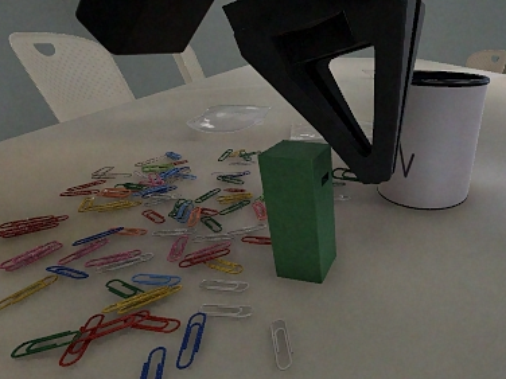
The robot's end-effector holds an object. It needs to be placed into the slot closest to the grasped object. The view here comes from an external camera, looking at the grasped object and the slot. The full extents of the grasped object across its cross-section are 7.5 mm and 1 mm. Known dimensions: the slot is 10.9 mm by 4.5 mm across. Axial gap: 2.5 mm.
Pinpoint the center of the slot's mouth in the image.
(325, 178)
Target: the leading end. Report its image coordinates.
(331, 172)
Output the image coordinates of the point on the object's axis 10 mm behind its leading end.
(350, 174)
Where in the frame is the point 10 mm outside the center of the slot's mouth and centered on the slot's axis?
(344, 180)
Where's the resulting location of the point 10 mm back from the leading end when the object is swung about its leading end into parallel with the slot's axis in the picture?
(350, 174)
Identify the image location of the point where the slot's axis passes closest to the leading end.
(329, 179)
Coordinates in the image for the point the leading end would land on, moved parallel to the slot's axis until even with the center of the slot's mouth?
(327, 171)
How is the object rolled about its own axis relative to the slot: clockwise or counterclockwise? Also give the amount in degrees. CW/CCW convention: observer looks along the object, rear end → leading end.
Hard to tell from this view: probably between 1 degree counterclockwise and 44 degrees counterclockwise. A closer look or another angle would help.
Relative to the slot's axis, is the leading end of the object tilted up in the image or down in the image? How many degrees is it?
Up, 2 degrees
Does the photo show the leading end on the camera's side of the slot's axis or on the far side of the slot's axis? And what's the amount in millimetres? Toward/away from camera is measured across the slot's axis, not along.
Far side, 1.9 mm
